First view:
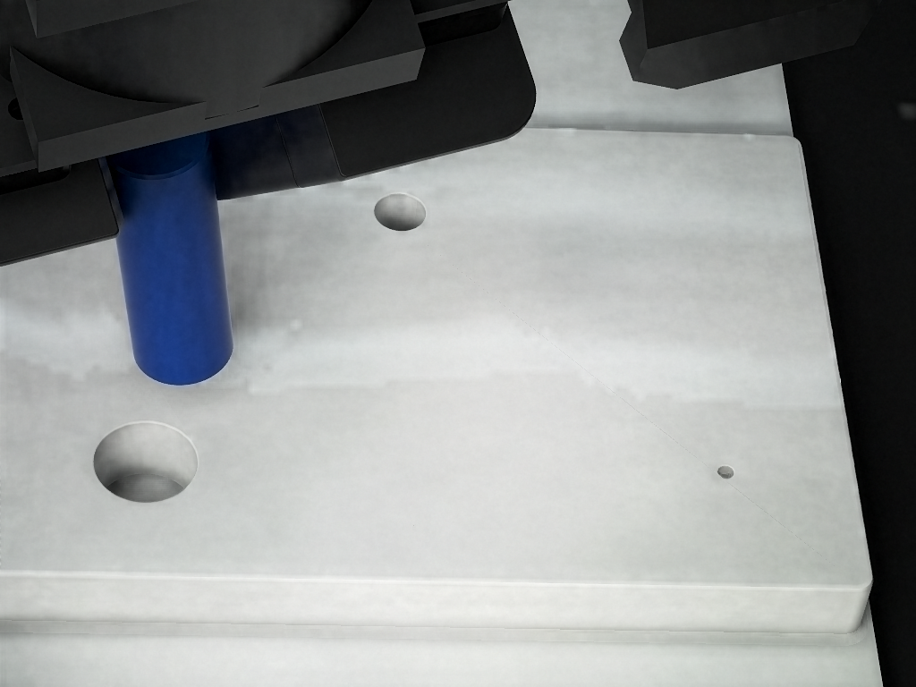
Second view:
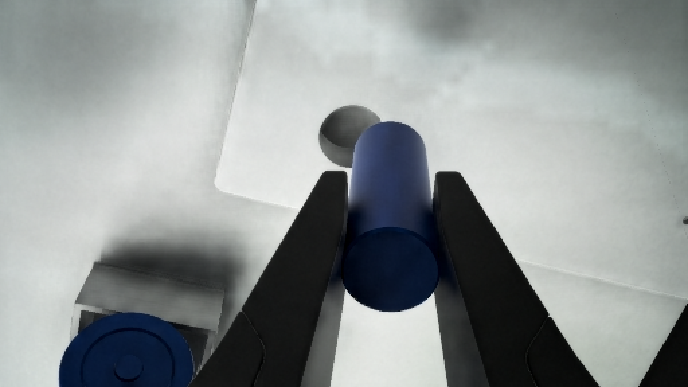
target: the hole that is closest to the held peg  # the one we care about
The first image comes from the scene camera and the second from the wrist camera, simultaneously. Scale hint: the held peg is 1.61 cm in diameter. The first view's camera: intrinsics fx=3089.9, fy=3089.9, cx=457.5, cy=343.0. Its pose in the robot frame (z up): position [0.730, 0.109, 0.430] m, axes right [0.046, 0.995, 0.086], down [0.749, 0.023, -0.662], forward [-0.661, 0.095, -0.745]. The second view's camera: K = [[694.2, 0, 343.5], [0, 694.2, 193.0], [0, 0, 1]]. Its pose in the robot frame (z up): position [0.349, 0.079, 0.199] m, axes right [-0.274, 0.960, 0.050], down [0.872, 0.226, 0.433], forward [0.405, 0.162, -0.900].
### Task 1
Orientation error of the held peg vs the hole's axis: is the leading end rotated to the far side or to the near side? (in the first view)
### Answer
far side

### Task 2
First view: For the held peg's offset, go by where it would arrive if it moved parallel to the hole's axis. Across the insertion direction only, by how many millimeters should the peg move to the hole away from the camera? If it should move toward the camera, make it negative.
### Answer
-5.8 mm

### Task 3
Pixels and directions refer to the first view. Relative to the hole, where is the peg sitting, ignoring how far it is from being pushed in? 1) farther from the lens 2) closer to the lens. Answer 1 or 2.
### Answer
1

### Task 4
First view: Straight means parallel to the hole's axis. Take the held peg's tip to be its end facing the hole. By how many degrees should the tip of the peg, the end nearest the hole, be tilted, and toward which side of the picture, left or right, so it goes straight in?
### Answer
6.0° to the left
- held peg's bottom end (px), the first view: [183, 348]
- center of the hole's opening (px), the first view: [145, 461]
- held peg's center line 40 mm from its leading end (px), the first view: [160, 179]
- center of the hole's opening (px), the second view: [352, 137]
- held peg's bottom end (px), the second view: [390, 154]
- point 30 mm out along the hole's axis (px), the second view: [361, 187]
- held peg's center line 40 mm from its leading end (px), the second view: [390, 244]
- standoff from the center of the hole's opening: 21.6 mm
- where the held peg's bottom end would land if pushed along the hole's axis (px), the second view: [380, 121]
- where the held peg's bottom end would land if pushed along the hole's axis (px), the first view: [180, 434]
